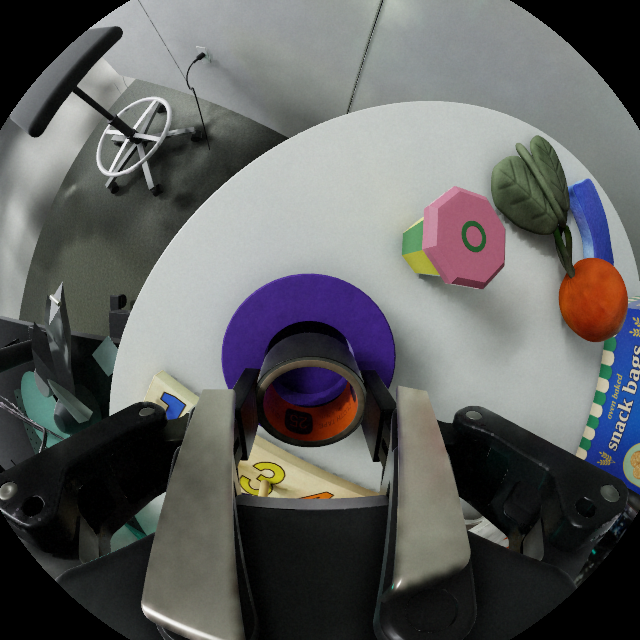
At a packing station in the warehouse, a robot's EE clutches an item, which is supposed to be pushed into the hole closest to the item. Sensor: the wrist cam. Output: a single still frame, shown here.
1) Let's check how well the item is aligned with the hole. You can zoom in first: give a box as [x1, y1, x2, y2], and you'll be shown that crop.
[220, 290, 410, 480]
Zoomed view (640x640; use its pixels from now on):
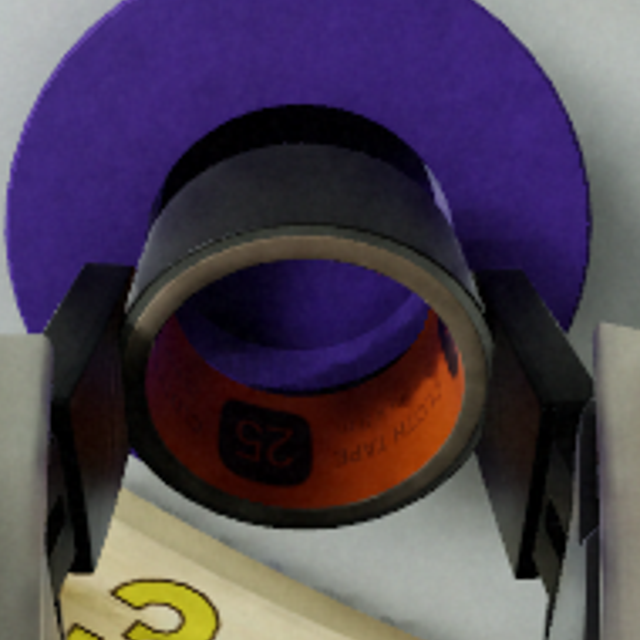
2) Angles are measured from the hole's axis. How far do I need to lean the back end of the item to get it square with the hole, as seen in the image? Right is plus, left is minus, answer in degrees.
2°
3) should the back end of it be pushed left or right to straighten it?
right
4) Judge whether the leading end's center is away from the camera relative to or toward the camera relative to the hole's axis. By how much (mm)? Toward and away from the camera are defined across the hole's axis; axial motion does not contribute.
2.4 mm away
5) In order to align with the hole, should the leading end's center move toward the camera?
yes
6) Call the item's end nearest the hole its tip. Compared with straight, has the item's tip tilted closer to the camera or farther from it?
Closer to the camera.
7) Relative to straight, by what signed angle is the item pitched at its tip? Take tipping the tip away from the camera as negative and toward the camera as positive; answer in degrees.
+8°
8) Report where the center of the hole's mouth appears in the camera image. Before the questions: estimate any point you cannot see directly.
(300, 254)
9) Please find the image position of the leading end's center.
(301, 291)
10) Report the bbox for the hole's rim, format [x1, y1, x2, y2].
[145, 105, 453, 388]
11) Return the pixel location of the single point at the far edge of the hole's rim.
(308, 392)
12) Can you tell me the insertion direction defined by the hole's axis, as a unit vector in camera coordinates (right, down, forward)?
[-0.06, -0.14, 0.99]
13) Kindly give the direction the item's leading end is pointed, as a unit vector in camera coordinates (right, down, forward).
[-0.04, -0.29, 0.96]
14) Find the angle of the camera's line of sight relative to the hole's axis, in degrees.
18
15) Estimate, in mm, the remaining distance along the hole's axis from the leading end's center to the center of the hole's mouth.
9.9 mm
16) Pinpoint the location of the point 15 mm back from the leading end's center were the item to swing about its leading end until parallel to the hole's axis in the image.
(304, 333)
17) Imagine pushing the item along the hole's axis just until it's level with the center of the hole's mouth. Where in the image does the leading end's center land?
(300, 269)
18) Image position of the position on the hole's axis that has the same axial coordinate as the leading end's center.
(301, 276)
